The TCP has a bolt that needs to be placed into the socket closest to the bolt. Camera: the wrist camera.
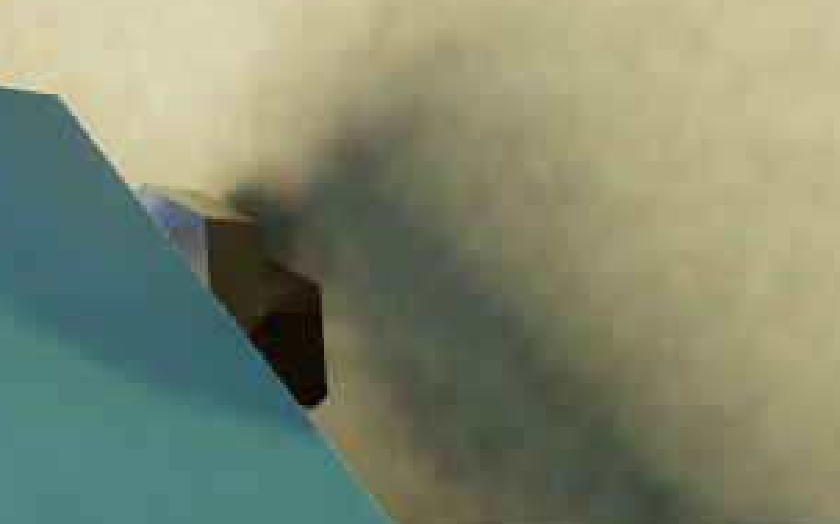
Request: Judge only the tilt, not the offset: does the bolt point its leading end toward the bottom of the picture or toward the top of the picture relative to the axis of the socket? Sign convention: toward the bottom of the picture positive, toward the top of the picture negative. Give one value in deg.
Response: 0
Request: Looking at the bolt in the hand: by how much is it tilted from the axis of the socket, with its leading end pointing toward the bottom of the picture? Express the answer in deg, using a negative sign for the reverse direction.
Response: 0
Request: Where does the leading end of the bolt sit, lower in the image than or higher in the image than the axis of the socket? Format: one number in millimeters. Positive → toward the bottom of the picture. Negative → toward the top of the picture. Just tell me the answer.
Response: -4.2
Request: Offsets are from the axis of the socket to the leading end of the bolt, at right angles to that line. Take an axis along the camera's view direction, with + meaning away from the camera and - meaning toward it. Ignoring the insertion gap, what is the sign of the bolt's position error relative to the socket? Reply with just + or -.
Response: +
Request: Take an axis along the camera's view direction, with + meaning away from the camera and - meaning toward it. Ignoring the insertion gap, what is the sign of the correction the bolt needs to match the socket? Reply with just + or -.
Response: -
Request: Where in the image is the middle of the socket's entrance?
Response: (248, 349)
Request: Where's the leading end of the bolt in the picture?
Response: (204, 279)
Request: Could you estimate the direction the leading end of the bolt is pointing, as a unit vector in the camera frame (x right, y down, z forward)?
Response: [0.66, 0.07, 0.75]
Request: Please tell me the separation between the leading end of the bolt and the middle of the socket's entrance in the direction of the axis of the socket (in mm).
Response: 2.5
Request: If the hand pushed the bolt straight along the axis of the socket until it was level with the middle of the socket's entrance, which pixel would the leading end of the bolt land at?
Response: (230, 281)
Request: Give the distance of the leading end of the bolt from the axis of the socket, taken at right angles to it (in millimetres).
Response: 4.6
